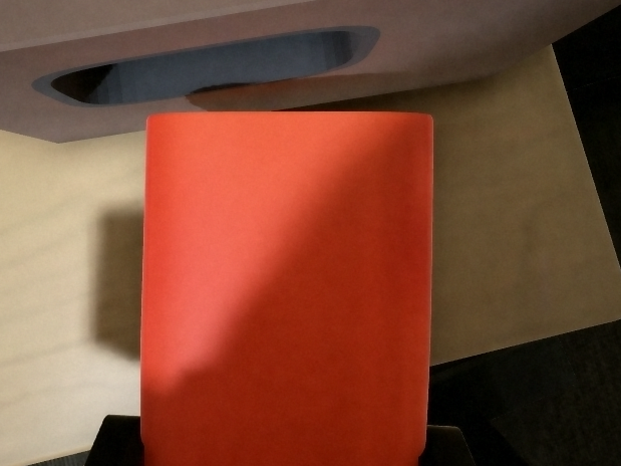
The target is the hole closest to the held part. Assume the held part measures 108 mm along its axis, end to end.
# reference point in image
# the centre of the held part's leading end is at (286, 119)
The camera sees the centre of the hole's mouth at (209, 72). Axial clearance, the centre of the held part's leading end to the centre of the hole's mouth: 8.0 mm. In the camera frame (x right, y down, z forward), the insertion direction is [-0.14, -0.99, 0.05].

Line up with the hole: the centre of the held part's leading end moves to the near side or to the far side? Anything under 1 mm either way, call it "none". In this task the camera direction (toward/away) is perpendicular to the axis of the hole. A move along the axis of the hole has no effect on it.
near side
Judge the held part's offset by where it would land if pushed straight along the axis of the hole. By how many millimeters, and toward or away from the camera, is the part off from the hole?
3 mm away from the camera.
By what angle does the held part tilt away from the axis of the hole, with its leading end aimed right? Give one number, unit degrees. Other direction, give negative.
+9.1
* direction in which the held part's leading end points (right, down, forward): [0.02, -1.00, 0.03]
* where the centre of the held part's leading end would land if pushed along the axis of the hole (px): (278, 67)
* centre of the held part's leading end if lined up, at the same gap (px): (217, 127)
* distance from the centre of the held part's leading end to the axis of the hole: 11 mm
